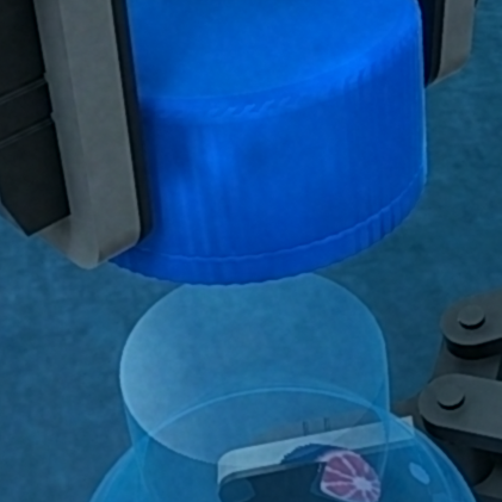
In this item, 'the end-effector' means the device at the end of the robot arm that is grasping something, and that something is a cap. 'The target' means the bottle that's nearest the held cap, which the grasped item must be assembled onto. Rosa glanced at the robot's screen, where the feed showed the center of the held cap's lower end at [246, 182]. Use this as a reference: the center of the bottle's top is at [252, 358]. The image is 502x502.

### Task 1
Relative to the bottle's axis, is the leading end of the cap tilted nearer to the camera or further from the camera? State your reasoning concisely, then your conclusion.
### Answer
If it were straight, the cap would be seen about 49° from end-on
It's seen about 60° from end-on
Its top leans 60 - 49 = 11° further from the camera, so its leading end points nearer to the camera
Answer: Nearer
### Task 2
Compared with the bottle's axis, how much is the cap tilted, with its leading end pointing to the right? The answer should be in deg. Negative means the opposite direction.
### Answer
+1
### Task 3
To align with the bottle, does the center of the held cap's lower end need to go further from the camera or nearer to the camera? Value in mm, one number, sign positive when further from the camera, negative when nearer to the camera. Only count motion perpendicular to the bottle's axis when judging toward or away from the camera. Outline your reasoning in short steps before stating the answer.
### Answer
Leading end at [246, 182], bottle at [252, 358]
Gap along the axis ≈ 24.4 mm
Pushed straight on, it lands at [261, 328]
Its miss has a component of 28.4 px further from the camera
Scale that way ≈ 5.82 px/mm
Offset = 28.4 / 5.82 = 4.9 mm
Answer: -4.9
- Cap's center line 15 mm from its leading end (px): [231, 60]
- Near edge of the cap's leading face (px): [258, 284]
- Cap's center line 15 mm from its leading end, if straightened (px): [234, 73]
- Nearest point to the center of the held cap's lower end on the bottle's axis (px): [234, 213]
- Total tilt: 10 degrees
